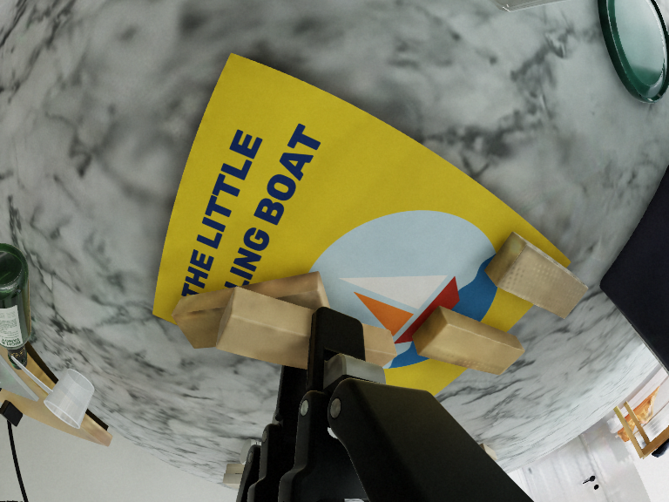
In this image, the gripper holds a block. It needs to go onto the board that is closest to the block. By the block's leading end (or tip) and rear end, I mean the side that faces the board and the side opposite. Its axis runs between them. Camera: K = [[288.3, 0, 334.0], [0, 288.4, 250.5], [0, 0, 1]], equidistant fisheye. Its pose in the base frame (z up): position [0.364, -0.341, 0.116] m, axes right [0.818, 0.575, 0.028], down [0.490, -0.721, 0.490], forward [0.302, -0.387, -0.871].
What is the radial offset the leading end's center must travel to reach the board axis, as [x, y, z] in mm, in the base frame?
[20.9, 14.3, 0.0]

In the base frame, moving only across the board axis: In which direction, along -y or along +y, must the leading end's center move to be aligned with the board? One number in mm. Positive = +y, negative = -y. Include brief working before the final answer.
Move right ≈ 25.3 mm, along [0.79, 0.61, 0.00]
Move to the far side ≈ 1.4 mm, along [0.61, -0.79, 0.00]
y: 25.3 × 0.61 + 1.4 × -0.79 = 14.3 mm
Answer: 14.3

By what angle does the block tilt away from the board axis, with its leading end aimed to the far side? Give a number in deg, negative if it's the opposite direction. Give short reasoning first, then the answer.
If it were straight, the block would be seen about 45° from end-on
It's seen about 54° from end-on
Its rear end leans 54 - 45 = 9° to the far side, so its leading end points to the near side
Answer: -9

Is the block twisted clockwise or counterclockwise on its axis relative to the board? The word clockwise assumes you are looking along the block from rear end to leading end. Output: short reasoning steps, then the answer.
Across its leading end, its midline runs from [227, 304] to [375, 343]
Matched to the board, that would run from [226, 306] to [377, 341]
So it's rolled about 3° clockwise
Answer: Clockwise

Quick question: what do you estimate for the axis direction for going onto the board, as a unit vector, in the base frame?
[0.00, 0.00, -1.00]

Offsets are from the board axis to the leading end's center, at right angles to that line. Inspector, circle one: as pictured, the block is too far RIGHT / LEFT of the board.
Left

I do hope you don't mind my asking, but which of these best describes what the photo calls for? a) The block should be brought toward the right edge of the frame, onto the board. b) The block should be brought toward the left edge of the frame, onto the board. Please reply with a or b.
a

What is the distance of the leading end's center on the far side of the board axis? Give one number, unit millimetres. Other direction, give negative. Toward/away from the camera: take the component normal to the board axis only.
-1.4
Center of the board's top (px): [362, 304]
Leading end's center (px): [309, 327]
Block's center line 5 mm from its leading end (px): [309, 336]
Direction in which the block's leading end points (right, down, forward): [-0.11, -0.63, 0.77]
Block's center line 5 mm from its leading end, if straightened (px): [308, 335]
